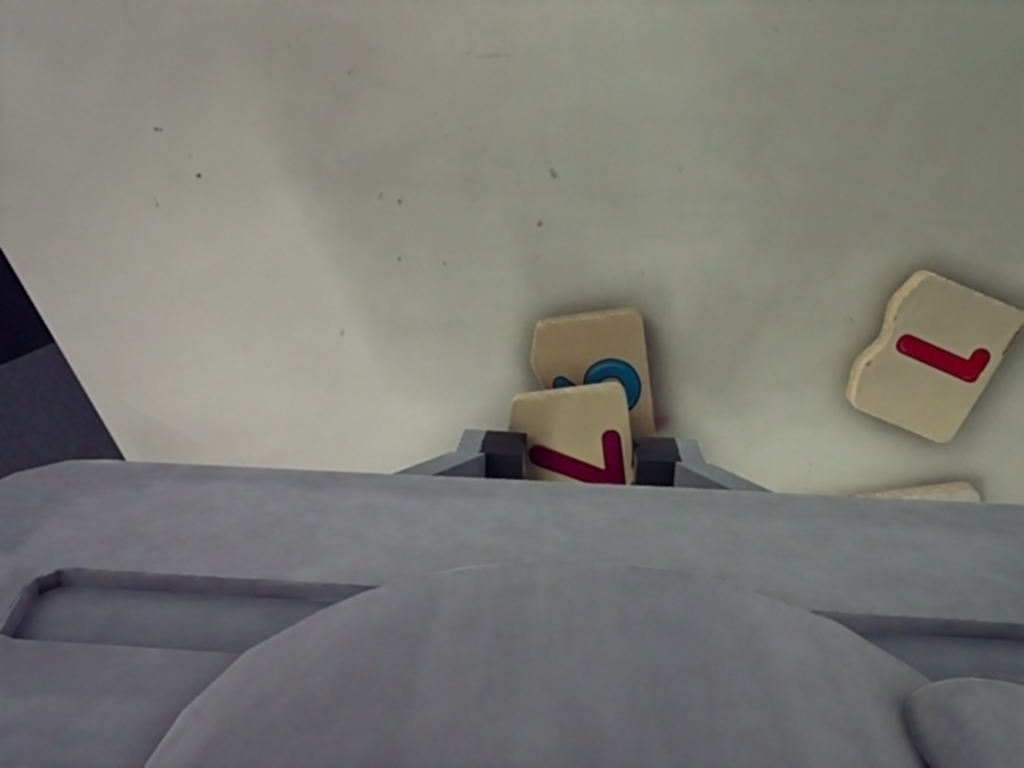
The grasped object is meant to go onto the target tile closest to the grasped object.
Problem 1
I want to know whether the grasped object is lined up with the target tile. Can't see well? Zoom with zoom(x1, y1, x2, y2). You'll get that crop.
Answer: zoom(290, 210, 750, 670)
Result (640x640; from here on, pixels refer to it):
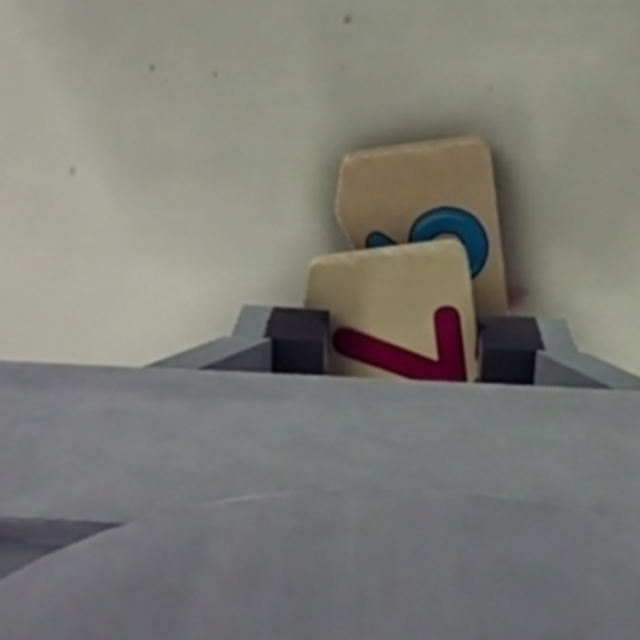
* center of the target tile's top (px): [421, 247]
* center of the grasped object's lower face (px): [393, 349]
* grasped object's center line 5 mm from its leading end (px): [393, 358]
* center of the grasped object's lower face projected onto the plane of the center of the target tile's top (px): [395, 316]

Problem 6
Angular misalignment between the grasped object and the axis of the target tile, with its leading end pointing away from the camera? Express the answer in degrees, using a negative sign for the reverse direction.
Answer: 6

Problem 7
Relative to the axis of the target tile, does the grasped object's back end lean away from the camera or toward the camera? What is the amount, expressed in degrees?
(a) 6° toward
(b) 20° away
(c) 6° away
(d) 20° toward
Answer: a

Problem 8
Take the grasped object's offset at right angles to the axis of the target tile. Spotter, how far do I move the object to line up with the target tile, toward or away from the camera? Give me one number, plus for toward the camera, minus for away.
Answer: +13.4 mm

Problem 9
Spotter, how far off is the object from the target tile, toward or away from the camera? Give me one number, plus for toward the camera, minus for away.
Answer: -13.4 mm

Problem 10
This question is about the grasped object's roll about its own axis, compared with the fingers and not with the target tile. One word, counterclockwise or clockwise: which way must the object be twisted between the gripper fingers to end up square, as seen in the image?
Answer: clockwise

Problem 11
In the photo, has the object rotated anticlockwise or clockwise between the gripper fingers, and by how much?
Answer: It has rotated 10° anticlockwise between the fingers.
